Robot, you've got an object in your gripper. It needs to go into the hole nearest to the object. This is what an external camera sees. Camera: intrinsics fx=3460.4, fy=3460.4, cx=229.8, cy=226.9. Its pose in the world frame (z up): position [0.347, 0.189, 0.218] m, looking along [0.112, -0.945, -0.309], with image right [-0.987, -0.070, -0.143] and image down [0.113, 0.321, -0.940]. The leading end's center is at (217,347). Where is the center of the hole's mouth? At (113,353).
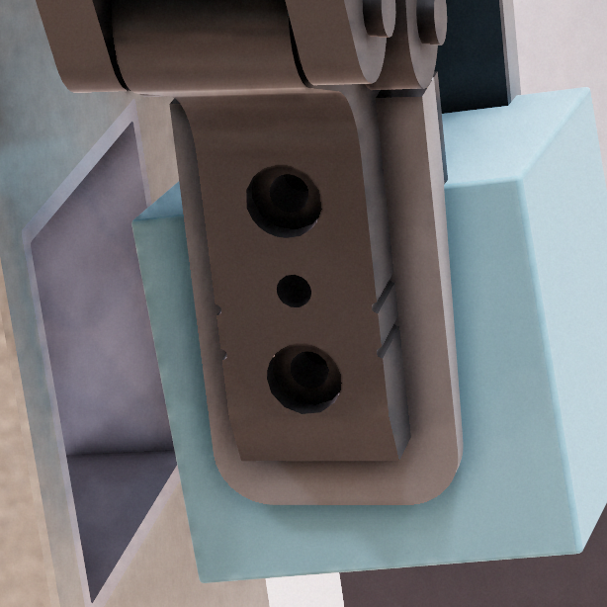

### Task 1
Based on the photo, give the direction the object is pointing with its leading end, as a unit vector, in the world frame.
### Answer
[0.98, -0.18, -0.06]

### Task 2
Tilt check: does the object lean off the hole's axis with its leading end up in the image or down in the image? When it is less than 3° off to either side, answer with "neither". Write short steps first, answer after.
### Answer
Leading end at (217,347)
30 mm back along its center line: (529,316)
If it were straight, that would be at (533,330)
The difference has a component of 14.5 px up in the image
At about 10.95 px/mm, that's 14.5 / 10.95 = 1.3 mm
Its tail end leans asin(1.3 / 30) = 2° that way, so its leading end points down in the image
Answer: neither

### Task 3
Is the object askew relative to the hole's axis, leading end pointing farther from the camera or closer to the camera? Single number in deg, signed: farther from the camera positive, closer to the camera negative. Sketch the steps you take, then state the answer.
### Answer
Leading end at (217,347)
30 mm back along its center line: (529,316)
If it were straight, that would be at (533,330)
The difference has a component of 2.7 px closer to the camera
At about 1.93 px/mm, that's 2.7 / 1.93 = 1.4 mm
Its tail end leans asin(1.4 / 30) = 3° that way, so its leading end points farther from the camera
Answer: +3

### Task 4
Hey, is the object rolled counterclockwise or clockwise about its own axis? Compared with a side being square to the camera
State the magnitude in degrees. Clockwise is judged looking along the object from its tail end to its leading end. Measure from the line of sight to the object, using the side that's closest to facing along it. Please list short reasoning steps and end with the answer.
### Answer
Across its leading end, its midline runs from (185,172) to (249,519)
Square to the camera, that would run from (199,166) to (236,529)
So it's rolled about 15° counterclockwise
Answer: 15° counterclockwise

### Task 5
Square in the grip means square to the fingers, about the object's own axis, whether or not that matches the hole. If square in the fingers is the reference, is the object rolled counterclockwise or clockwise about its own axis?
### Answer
clockwise

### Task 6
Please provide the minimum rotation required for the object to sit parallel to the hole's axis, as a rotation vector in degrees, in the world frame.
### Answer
[-1, -3, 2]

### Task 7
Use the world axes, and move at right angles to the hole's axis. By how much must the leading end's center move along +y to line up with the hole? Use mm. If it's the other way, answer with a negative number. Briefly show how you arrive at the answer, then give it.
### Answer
Move down in the image ≈ 0.0 mm, along [0.06, 0.35, -0.94]
Move farther from the camera ≈ -0.2 mm, along [-0.15, -0.92, -0.35]
y: 0.0 × 0.35 + -0.2 × -0.92 = 0.2 mm
Answer: +0.2

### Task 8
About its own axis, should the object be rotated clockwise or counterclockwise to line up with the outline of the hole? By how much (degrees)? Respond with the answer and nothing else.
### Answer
4° counterclockwise

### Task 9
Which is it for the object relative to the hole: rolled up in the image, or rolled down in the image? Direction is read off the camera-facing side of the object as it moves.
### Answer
up

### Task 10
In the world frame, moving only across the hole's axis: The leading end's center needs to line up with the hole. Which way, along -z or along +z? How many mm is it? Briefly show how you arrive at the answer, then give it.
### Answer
Move down in the image ≈ 0.0 mm, along [0.06, 0.35, -0.94]
Move farther from the camera ≈ -0.2 mm, along [-0.15, -0.92, -0.35]
z: 0.0 × -0.94 + -0.2 × -0.35 = 0.1 mm
Answer: 0.1 mm +z

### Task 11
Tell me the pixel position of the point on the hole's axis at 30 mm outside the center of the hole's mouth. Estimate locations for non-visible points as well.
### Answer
(424,336)

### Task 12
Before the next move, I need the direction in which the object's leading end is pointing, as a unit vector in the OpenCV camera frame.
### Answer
[-0.95, 0.11, 0.30]

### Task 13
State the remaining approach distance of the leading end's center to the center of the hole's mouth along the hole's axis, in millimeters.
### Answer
10.2 mm

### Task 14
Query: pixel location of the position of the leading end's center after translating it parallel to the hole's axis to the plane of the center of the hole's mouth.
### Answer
(114,353)

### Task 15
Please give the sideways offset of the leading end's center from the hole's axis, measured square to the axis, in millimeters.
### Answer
0.2
